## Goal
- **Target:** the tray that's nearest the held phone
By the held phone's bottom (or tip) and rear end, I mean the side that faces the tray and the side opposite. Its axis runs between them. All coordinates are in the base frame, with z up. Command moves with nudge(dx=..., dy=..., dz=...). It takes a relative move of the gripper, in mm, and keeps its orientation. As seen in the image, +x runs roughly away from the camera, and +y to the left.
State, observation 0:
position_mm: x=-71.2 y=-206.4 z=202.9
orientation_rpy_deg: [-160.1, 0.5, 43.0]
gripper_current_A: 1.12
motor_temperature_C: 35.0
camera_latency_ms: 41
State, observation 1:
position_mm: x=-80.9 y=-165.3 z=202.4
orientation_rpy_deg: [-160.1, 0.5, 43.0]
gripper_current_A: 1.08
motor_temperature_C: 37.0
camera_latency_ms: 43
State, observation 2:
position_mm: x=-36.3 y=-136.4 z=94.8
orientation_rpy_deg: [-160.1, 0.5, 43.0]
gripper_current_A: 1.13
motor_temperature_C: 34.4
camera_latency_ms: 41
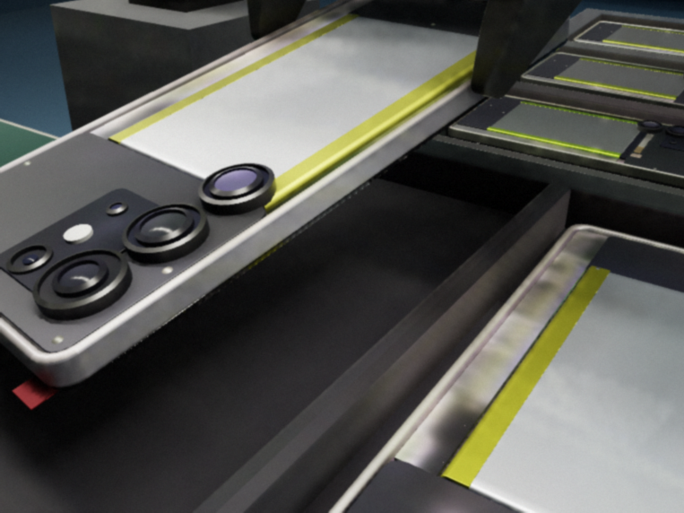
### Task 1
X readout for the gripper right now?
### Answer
-36.3
